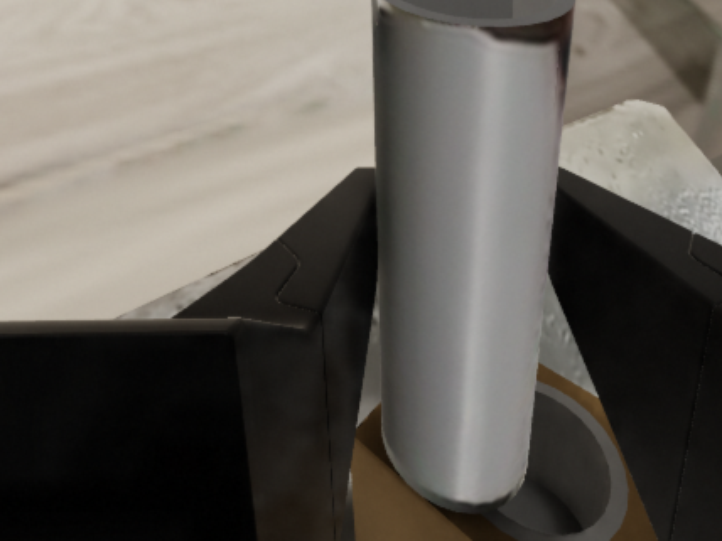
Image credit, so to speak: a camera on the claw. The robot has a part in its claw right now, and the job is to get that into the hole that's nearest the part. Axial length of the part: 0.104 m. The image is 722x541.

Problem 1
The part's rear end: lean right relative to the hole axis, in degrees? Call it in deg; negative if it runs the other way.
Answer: +0.6
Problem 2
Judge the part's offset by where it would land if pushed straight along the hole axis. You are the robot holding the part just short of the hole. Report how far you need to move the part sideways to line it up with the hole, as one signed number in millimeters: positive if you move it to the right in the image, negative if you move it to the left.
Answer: +16.5 mm
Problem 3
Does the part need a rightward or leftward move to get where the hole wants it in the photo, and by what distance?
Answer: Rightward, 16.5 mm
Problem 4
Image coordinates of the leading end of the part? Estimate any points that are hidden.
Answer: (451, 438)
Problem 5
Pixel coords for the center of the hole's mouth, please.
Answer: (528, 450)
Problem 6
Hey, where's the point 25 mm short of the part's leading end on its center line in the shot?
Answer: (454, 352)
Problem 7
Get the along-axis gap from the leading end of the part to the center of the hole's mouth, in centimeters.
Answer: 0.12
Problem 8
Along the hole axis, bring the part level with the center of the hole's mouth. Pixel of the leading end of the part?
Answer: (451, 442)
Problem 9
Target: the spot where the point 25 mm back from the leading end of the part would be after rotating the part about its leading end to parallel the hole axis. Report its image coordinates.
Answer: (453, 351)
